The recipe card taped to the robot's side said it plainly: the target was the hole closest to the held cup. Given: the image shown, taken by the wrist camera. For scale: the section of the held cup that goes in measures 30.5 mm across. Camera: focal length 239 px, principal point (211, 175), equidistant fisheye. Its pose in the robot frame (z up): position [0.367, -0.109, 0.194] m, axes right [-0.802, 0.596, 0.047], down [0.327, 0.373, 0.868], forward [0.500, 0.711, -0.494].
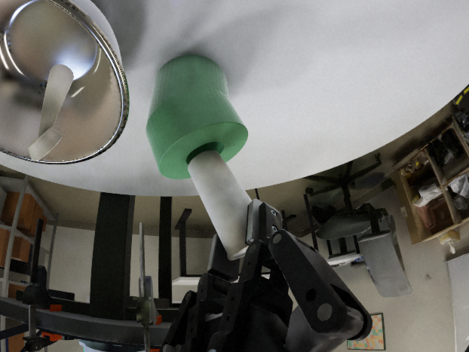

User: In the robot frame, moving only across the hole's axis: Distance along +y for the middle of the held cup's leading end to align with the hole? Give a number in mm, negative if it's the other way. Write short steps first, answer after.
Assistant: Move right ≈ 3.8 mm, along [-0.87, 0.38, -0.33]
Move to the far side ≈ 0.7 mm, along [0.45, 0.87, -0.18]
y: 3.8 × 0.38 + 0.7 × 0.87 = 2.1 mm
Answer: 2.1
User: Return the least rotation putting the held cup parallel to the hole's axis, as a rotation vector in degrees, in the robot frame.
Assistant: [-5, 6, -3]
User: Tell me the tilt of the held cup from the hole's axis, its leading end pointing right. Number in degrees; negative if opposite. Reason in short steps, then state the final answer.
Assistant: Leading end at (203, 162)
50 mm back along its center line: (233, 214)
If it were straight, that would be at (230, 218)
The difference has a component of 4.8 px right
At about 1.38 px/mm, that's 4.8 / 1.38 = 3.5 mm
Its rear end leans asin(3.5 / 50) = 4° that way, so its leading end points left
Answer: -4
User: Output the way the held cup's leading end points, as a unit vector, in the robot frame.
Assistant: [0.34, -0.21, -0.92]
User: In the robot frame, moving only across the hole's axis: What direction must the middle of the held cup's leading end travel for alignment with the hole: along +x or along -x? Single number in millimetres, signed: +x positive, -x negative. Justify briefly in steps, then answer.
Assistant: Move right ≈ 3.8 mm, along [-0.87, 0.38, -0.33]
Move to the far side ≈ 0.7 mm, along [0.45, 0.87, -0.18]
x: 3.8 × -0.87 + 0.7 × 0.45 = -3.0 mm
Answer: -3.0
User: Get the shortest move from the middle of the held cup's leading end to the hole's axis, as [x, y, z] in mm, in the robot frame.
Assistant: [-3.0, 2.1, -1.4]
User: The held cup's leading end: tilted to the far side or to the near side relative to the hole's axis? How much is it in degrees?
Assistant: far side, 8°
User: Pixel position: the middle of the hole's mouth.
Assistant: (205, 154)
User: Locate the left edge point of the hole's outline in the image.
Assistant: (186, 163)
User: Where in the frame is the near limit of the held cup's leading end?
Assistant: (199, 153)
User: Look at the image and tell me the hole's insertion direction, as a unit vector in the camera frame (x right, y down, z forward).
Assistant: [-0.40, -0.85, 0.35]
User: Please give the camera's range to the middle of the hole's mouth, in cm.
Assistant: 19.6 cm
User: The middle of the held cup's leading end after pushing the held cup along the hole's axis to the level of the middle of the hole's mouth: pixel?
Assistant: (200, 156)
